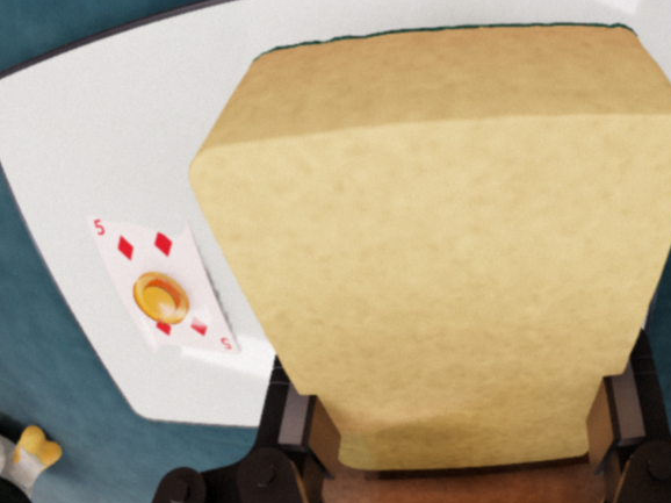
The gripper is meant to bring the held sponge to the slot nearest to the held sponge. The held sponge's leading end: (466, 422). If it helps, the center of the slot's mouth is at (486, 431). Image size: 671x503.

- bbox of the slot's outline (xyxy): [363, 383, 613, 480]
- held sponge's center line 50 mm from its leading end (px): (461, 328)
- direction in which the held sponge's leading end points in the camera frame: [0.12, 0.68, 0.73]
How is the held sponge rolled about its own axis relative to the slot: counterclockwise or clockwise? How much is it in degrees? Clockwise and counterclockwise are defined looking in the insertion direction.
clockwise, 1°
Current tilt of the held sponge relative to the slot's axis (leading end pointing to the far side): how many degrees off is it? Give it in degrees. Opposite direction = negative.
13
